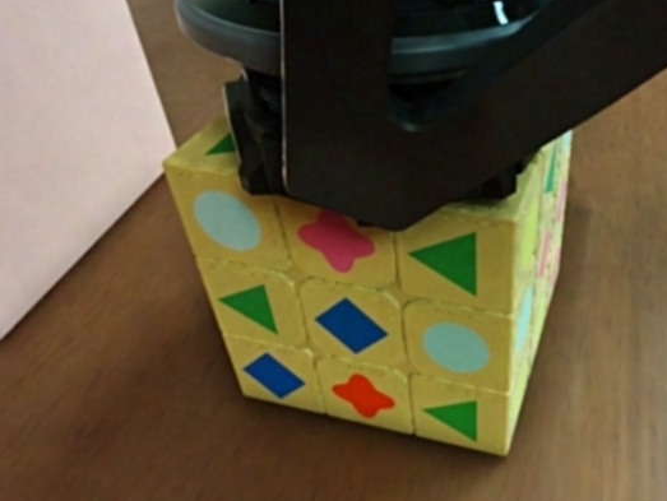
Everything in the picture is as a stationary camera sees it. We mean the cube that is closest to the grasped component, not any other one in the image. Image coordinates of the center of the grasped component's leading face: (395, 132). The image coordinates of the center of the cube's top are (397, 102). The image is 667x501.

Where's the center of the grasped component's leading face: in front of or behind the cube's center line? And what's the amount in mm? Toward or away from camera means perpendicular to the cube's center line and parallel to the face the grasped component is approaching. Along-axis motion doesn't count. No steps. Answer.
in front, 14.5 mm
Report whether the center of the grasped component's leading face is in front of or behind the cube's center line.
in front
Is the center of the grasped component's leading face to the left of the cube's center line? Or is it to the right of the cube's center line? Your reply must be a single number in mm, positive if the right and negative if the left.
-0.7
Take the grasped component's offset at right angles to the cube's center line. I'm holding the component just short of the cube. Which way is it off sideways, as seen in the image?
Left.
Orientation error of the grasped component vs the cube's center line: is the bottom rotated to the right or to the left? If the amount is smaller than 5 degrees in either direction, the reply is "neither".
neither
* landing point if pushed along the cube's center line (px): (396, 144)
